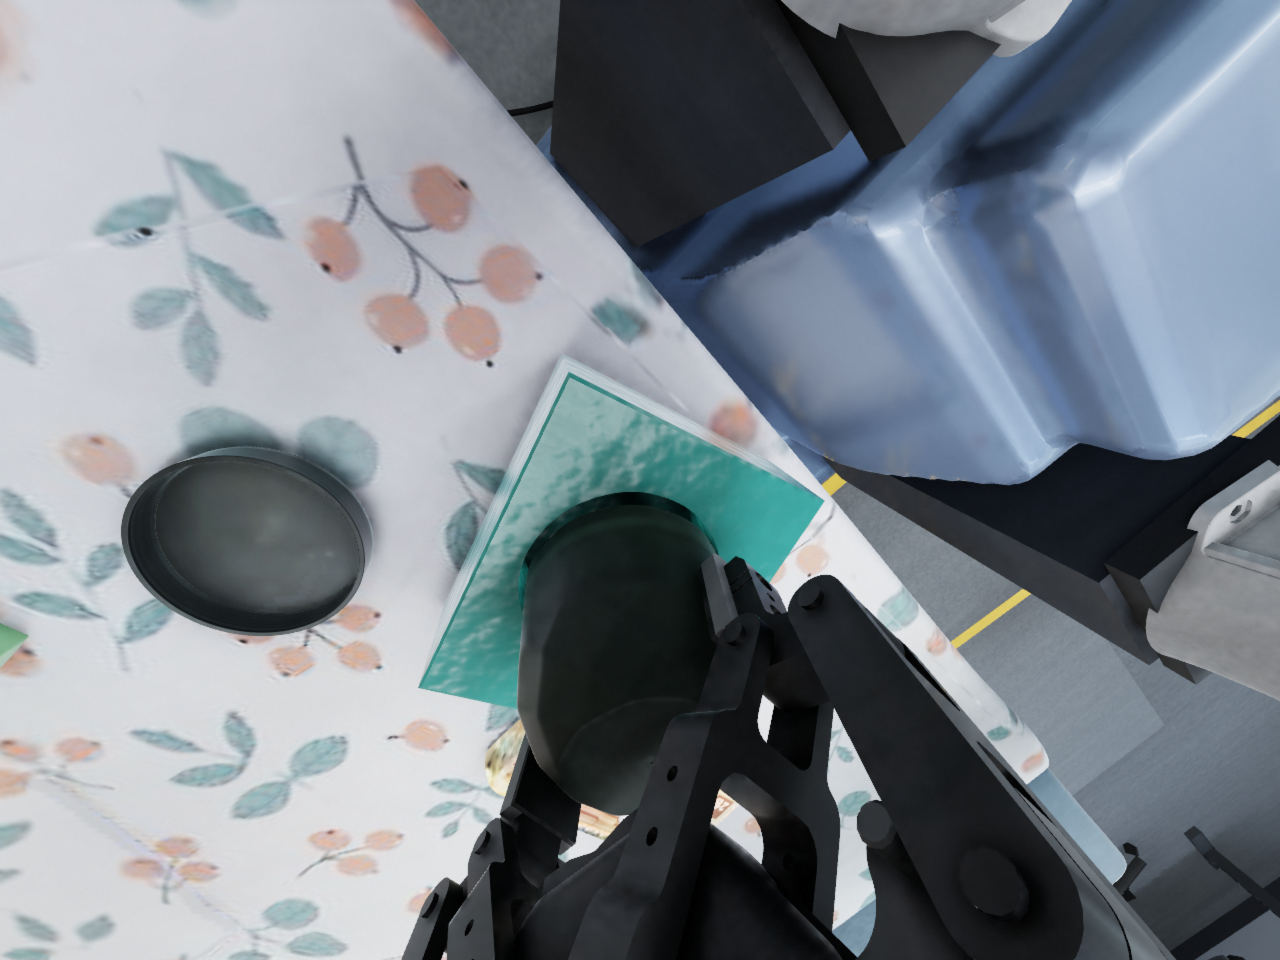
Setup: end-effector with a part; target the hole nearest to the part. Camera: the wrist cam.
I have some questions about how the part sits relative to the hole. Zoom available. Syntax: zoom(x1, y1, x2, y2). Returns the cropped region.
zoom(420, 460, 890, 930)
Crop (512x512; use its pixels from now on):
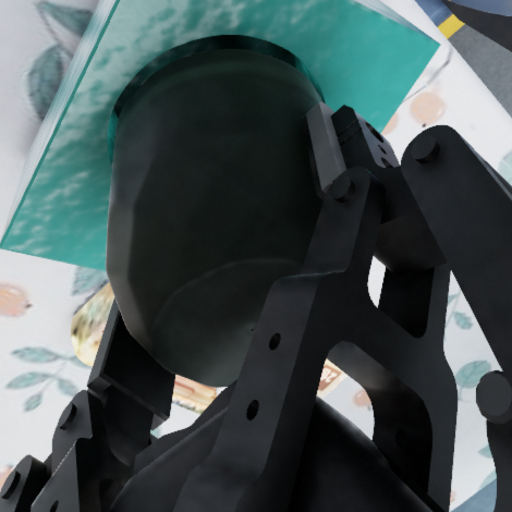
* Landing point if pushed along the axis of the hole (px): (222, 135)
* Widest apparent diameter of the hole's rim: 223 px
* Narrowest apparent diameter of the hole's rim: 183 px
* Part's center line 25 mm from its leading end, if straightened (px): (238, 190)
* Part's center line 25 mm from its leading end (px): (232, 194)
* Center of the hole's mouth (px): (221, 136)

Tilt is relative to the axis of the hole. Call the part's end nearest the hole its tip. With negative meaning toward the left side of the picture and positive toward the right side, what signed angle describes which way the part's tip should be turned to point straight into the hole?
-5°

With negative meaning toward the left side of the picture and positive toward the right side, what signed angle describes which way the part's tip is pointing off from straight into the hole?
+5°
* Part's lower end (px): (224, 143)
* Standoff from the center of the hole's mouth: 5 mm

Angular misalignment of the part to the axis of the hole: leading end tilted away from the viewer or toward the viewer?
Toward
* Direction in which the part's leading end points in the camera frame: [-0.12, -0.43, 0.90]
